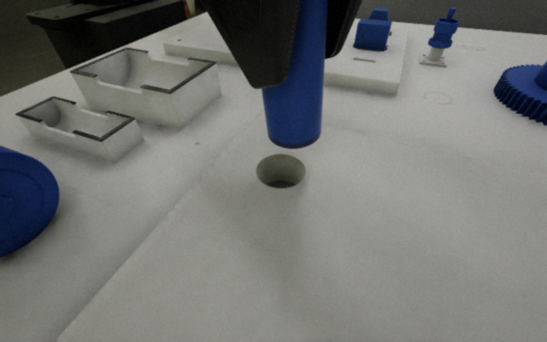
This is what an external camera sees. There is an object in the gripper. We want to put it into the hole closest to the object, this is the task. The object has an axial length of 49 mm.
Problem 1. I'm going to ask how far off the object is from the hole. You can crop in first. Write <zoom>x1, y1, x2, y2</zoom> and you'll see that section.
<zoom>230, 80, 450, 300</zoom>
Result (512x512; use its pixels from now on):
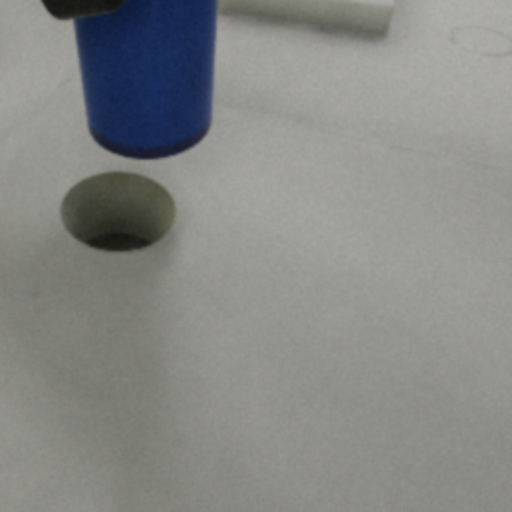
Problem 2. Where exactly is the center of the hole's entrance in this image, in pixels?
(118,208)
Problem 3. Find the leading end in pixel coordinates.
(149,120)
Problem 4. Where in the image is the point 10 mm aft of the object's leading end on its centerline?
(146,53)
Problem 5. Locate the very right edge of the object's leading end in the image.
(211,118)
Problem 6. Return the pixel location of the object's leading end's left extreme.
(87,122)
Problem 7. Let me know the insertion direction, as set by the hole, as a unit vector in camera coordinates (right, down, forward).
[0.02, 0.73, 0.68]
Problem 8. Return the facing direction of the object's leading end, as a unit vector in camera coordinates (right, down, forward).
[0.09, 0.68, 0.72]
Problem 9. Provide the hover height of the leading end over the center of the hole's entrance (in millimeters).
15.2
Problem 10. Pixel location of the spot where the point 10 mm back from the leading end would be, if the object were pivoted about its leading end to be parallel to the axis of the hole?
(152,50)
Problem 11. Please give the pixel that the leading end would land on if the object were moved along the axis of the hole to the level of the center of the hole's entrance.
(145,206)
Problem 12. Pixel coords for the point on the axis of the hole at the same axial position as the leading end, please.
(118,122)
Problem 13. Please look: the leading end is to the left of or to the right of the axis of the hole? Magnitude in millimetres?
4.0 mm right
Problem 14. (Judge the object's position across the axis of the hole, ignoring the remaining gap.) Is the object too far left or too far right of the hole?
right
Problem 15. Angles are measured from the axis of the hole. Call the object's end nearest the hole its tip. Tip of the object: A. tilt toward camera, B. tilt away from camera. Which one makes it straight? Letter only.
A
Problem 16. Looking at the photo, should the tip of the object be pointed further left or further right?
It should be pointed further left.
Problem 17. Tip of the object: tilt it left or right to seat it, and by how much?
Left by 4°
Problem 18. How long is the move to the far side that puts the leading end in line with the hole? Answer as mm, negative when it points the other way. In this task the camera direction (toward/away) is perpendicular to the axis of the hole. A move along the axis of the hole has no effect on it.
-0.5
